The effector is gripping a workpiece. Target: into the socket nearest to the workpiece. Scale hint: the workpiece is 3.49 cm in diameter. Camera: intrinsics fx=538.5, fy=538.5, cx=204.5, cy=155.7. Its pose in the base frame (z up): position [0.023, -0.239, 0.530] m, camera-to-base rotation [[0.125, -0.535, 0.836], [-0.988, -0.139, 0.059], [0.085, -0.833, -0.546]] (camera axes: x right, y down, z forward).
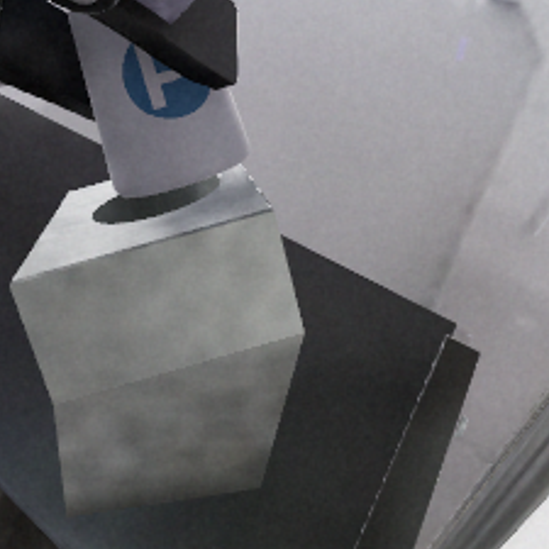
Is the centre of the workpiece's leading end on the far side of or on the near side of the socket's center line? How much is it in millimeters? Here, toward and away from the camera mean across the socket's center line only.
Hard to tell from this view: somewhere between 15.0 mm to the near side and 4.0 mm to the near side. A closer look or another angle would help.

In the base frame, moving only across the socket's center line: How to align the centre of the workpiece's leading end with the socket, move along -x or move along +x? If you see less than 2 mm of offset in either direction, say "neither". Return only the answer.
+x

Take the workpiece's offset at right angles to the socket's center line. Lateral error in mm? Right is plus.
8.6 mm

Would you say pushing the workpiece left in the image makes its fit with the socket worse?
No

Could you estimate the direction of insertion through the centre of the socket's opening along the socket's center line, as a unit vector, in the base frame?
[-0.30, -0.37, -0.88]

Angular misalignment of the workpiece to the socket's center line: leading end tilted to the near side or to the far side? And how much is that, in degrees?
Near side, 7°

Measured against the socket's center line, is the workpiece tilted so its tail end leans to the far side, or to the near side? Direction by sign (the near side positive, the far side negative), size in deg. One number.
-7

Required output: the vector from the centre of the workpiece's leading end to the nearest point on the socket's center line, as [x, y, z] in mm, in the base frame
[7.5, 10.2, -6.9]

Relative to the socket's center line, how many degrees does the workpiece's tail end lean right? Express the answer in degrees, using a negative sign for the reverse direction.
-1

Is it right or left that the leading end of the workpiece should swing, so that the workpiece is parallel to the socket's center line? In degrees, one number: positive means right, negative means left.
-1
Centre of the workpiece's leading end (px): (185, 177)
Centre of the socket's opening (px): (156, 196)
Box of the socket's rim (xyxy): [91, 173, 220, 224]
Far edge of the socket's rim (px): (153, 181)
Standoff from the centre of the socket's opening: 5.5 mm
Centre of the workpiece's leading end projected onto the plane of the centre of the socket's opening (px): (191, 198)
